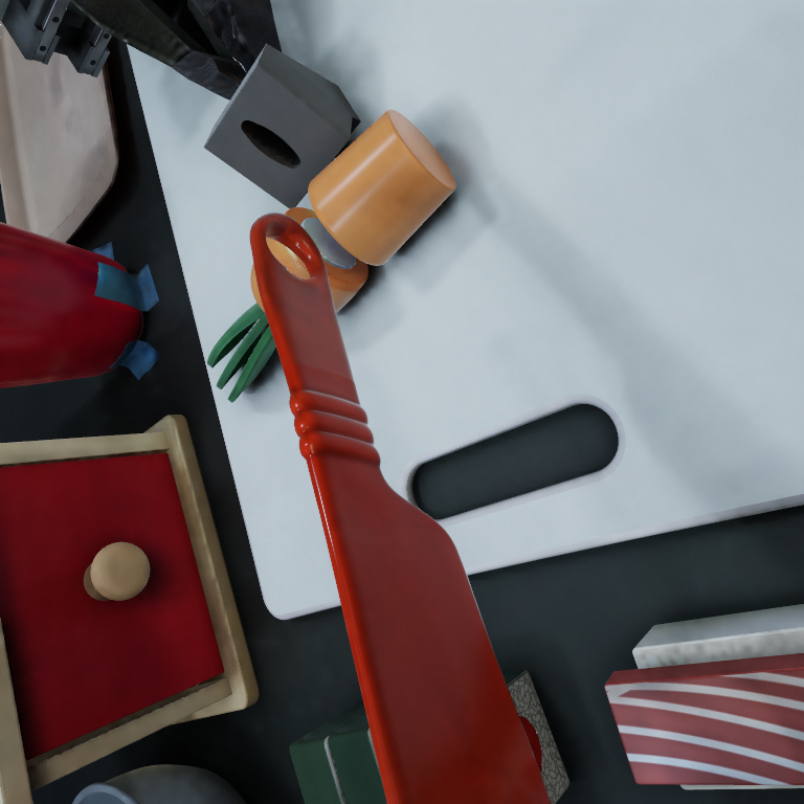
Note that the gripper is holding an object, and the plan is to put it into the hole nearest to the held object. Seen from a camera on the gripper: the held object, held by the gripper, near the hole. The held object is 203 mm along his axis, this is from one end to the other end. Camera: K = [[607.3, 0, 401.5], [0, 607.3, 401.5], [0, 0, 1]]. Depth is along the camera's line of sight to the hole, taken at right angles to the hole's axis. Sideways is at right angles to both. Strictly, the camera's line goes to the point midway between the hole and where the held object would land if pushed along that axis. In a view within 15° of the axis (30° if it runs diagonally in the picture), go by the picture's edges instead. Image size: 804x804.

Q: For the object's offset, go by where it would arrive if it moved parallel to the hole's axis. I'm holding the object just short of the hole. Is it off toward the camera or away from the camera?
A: It's off toward the camera.
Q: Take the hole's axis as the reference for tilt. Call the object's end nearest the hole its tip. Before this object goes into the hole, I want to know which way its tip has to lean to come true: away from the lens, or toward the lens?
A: Away from the lens
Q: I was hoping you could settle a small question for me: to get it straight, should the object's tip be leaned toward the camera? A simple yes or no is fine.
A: No
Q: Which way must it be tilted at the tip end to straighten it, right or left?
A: right
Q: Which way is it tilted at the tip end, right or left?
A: left
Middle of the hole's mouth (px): (271, 145)
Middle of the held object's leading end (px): (277, 221)
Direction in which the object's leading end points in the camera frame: [-0.31, -0.81, 0.49]
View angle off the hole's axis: 25 degrees
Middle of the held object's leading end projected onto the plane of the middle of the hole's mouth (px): (301, 122)
